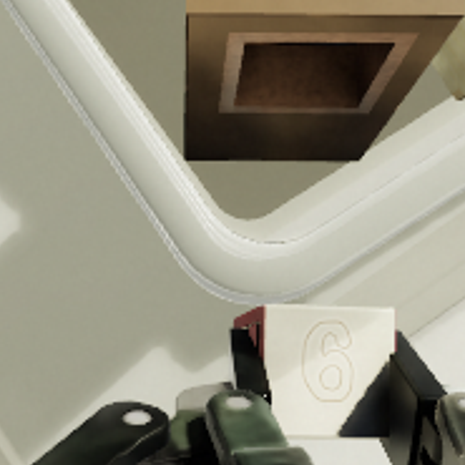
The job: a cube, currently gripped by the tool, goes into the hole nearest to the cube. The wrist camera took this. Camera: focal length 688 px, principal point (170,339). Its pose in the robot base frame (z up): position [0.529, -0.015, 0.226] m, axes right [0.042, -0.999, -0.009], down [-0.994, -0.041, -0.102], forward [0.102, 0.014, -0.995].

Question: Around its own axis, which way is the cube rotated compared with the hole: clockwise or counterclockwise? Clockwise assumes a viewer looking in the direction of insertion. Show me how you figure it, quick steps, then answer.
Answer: Across its leading end, its midline runs from (247,311) to (367,315)
Matched to the hole, that would run from (245,312) to (370,314)
So it's rolled about 9° clockwise
So: Clockwise
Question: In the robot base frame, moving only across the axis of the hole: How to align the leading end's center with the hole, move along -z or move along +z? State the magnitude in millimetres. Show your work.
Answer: Move right ≈ -0.1 mm, along [0.03, -0.98, 0.19]
Move to the far side ≈ -2.0 mm, along [0.00, -0.19, -0.98]
z: -0.1 × 0.19 + -2.0 × -0.98 = 1.9 mm
So: 1.9 mm +z
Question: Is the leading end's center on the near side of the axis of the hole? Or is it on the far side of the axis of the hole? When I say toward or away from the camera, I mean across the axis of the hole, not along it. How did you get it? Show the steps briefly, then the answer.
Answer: Leading end at (308,313), hole at (306,77)
Gap along the axis ≈ 59.0 mm
Pushed straight in, it lands at (307,81)
Its miss has a component of 3.7 px to the far side
Scale that way ≈ 1.88 px/mm
Offset = 3.7 / 1.88 = 2.0 mm
So: Far side
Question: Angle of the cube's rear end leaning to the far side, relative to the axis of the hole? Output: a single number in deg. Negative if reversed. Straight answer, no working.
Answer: 1
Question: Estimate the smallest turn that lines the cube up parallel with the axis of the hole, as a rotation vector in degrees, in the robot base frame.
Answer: [0, 1, 0]
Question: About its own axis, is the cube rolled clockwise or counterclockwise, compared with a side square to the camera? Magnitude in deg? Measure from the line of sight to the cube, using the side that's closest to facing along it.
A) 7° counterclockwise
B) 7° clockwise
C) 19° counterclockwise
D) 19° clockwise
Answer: D
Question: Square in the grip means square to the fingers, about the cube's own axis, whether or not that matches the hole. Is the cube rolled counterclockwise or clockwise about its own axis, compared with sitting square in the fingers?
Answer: Clockwise
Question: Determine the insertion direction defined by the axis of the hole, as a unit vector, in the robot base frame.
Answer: [1.00, 0.03, 0.00]
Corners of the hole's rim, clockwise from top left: (244,41), (395,42), (357,107), (233,106)
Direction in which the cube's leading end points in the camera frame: [0.02, -1.00, 0.09]
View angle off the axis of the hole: 64°
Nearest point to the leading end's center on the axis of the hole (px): (307,312)
